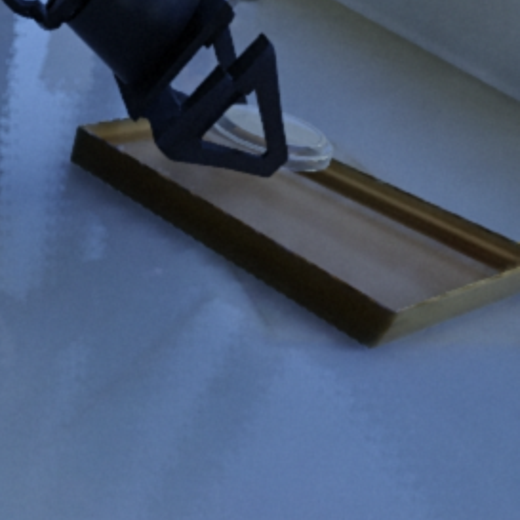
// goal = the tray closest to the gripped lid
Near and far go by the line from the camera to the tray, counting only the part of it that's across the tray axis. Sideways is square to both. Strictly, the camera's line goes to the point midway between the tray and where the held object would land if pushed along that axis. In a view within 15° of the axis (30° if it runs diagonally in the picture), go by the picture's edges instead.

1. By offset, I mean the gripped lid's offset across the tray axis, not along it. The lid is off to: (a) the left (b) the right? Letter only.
a

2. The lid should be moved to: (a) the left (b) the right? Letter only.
b

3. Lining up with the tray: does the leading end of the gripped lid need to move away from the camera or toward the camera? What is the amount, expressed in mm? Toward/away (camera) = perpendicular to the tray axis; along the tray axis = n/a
Can't tell exactly from this view: somewhere between 38.0 mm toward and 24.0 mm toward. A closer look or another angle would help.

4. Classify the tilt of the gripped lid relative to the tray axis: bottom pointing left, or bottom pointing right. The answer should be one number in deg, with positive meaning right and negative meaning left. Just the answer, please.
-6.0

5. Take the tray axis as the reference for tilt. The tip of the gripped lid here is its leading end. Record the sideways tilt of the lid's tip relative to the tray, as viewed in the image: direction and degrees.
Left, 6.0°

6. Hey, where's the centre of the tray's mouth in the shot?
(281, 185)

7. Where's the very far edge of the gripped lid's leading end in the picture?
(272, 125)

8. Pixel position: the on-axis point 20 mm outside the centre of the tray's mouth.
(297, 151)

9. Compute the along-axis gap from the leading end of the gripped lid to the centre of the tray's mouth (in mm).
13.4 mm

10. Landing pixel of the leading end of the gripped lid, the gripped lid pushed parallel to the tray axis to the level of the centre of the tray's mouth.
(255, 164)
